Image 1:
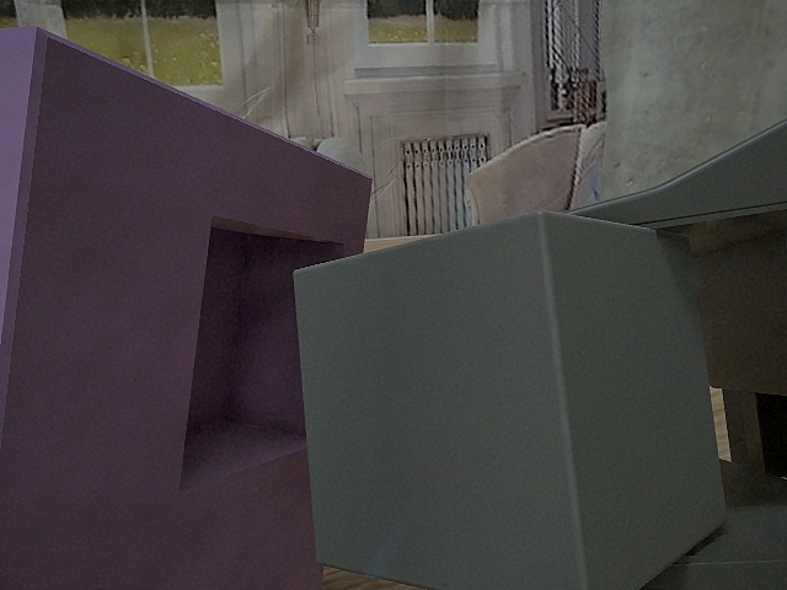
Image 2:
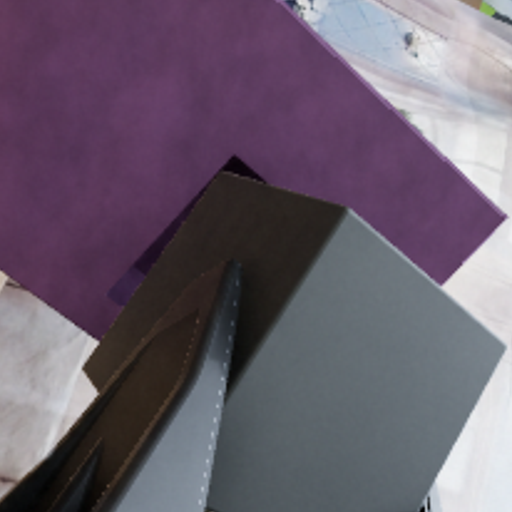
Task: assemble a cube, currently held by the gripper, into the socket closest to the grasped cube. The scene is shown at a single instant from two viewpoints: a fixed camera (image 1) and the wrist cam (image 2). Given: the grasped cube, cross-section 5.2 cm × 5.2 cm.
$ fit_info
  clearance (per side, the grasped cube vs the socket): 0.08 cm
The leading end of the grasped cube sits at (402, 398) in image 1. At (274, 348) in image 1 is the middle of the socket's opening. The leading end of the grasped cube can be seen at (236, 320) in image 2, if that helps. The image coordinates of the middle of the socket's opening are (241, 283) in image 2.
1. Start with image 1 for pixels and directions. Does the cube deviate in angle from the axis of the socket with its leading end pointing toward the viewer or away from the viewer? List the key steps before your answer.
If it were straight, the cube would be seen about 68° from end-on
It's seen about 47° from end-on
Its tail end leans 68 - 47 = 21° toward the viewer, so its leading end points away from the viewer
=> away
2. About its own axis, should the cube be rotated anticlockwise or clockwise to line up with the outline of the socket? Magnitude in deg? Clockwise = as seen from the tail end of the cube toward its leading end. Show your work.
Across its leading end, its midline runs from (390, 273) to (414, 527)
Matched to the socket, that would run from (393, 273) to (411, 528)
So it's rolled about 2° anticlockwise
=> clockwise, 2°
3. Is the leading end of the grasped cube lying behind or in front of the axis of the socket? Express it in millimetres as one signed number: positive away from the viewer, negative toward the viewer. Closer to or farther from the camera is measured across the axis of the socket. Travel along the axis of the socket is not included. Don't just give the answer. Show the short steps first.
Image 1: leading end at (402, 398), socket at (274, 348)
Image 2: leading end at (236, 320), socket at (241, 283)
Let g be the gap along the axis, d the offset away from image 1's camera, and s the offset downward in image 1
s ≈ 5.3 mm
In image 1 it looks 27.4 mm out along the axis: 0.84 g + 0.55 d - 0.01 s = 27.4
In image 2 it looks -2.1 mm across the axis (right is positive): -0.84 d - 0.55 s = -2.1
Solving: g = 33.3 mm, d = -1.0 mm
=> -1.0
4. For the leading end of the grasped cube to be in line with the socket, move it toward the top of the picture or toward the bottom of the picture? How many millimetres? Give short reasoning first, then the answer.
Leading end at (402, 398), socket at (274, 348)
Gap along the axis ≈ 33.4 mm
Pushed straight in, it lands at (267, 370)
Its miss has a component of 23.3 px toward the bottom of the picture
Scale that way ≈ 4.44 px/mm
Offset = 23.3 / 4.44 = 5.2 mm
=> up, 5.2 mm
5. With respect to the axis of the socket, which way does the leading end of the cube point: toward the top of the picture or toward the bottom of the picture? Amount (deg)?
down, 10°
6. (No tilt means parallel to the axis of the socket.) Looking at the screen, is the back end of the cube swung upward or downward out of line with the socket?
upward
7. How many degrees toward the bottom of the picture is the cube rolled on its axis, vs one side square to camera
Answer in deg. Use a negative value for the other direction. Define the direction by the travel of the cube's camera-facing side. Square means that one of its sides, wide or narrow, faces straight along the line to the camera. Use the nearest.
5
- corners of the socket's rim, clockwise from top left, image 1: (212, 215), (344, 243), (319, 443), (178, 492)
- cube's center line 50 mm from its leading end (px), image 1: (638, 391)
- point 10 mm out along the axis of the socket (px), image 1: (312, 355)
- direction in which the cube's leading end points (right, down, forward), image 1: [-0.72, 0.13, 0.68]
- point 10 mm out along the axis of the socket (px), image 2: (243, 297)
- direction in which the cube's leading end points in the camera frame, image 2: [-0.53, -0.10, 0.84]
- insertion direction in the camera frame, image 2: [-0.14, -0.22, 0.97]
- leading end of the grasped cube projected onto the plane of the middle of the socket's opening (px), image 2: (232, 268)
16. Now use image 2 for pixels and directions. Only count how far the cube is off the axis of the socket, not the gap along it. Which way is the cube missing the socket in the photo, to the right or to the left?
It's missing it to the left.
